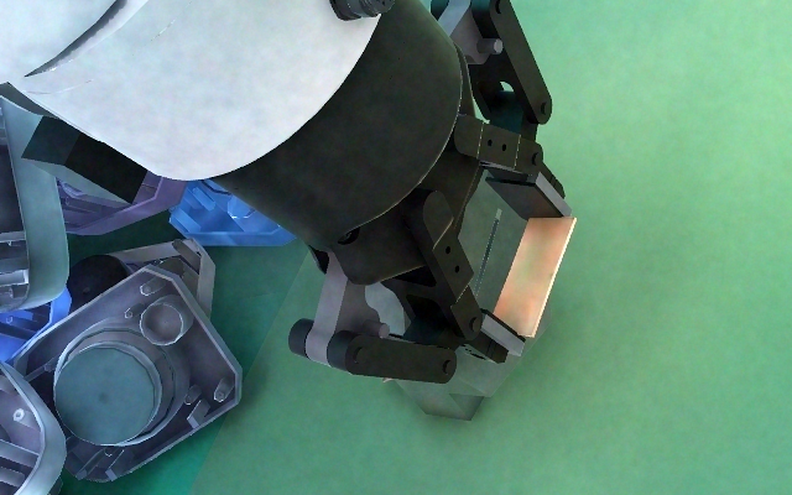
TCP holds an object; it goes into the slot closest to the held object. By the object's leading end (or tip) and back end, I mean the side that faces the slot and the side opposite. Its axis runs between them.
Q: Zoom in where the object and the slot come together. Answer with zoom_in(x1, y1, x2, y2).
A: zoom_in(410, 180, 630, 400)
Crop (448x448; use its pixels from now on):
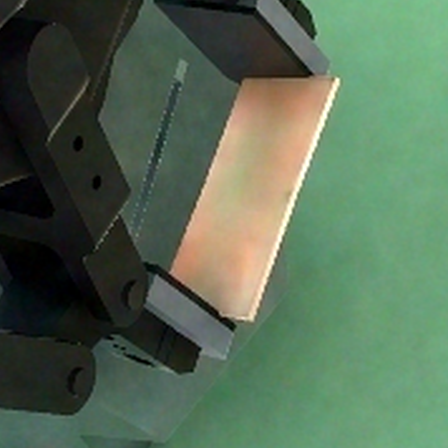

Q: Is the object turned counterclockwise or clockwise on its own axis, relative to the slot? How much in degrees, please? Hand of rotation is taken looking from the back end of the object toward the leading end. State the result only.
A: clockwise, 1 degree

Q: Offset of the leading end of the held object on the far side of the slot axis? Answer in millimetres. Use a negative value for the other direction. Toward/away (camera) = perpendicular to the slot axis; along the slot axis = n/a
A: -4.2

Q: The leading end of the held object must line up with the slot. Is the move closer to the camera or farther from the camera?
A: farther

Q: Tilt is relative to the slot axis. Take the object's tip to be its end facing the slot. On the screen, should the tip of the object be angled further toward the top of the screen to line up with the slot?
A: No

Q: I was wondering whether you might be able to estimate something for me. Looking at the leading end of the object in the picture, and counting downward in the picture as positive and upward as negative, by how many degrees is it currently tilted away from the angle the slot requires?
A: -3°

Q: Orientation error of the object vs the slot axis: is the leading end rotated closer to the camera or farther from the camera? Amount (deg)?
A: farther, 7 degrees

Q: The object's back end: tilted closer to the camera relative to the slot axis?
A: yes

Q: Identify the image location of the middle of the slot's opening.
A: (146, 189)

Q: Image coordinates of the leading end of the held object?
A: (202, 189)

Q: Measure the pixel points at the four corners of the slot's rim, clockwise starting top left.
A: (175, 77), (181, 82), (116, 306), (109, 302)

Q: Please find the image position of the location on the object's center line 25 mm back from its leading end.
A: (293, 191)

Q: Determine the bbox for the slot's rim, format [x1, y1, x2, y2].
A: [109, 77, 181, 306]

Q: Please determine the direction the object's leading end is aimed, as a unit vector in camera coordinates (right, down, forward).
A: [-0.58, 0.00, 0.82]

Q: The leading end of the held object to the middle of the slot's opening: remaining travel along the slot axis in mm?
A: 19.0 mm

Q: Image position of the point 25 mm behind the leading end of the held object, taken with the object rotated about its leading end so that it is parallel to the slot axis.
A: (303, 184)

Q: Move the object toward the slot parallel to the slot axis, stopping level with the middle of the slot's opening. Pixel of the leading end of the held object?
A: (133, 192)
